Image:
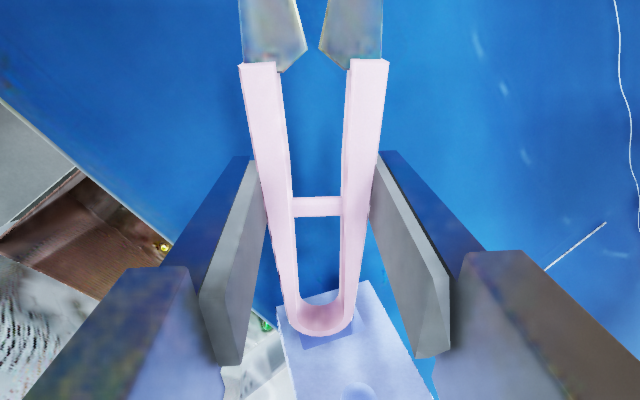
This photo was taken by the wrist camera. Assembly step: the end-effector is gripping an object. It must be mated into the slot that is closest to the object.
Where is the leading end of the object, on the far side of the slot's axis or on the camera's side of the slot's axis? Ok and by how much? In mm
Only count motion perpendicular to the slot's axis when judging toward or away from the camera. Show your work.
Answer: Leading end at (320, 324), slot at (330, 325)
Gap along the axis ≈ 7.9 mm
Pushed straight in, it lands at (320, 336)
Its miss has a component of 11.3 px towards the camera
Scale that way ≈ 2.82 px/mm
Offset = 11.3 / 2.82 = 4.0 mm
Answer: Camera's side, 4.0 mm
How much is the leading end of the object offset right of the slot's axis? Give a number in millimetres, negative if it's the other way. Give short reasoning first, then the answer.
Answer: Leading end at (320, 324), slot at (330, 325)
Gap along the axis ≈ 7.9 mm
Pushed straight in, it lands at (320, 336)
Its miss has a component of 9.7 px left
Scale that way ≈ 2.95 px/mm
Offset = 9.7 / 2.95 = 3.3 mm
Answer: -3.3
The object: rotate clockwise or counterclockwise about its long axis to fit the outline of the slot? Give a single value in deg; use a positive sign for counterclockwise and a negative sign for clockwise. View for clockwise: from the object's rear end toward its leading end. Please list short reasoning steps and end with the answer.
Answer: Across its leading end, its midline runs from (304, 324) to (336, 323)
Matched to the slot, that would run from (305, 328) to (335, 319)
So it's rolled about 16° clockwise
Answer: 16
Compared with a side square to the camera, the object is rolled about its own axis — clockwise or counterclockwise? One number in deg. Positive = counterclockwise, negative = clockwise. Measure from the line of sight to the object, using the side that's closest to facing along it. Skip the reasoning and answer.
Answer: 1
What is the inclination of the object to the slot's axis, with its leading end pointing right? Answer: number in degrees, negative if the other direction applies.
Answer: 0
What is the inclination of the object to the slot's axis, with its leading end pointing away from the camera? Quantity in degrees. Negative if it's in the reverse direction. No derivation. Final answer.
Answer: -9
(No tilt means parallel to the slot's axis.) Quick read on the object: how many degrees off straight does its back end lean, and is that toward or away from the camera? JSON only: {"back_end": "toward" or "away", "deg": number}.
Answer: {"back_end": "away", "deg": 9}
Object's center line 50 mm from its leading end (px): (316, 183)
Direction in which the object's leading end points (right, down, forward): [0.02, 0.87, 0.50]
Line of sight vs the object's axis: 38°
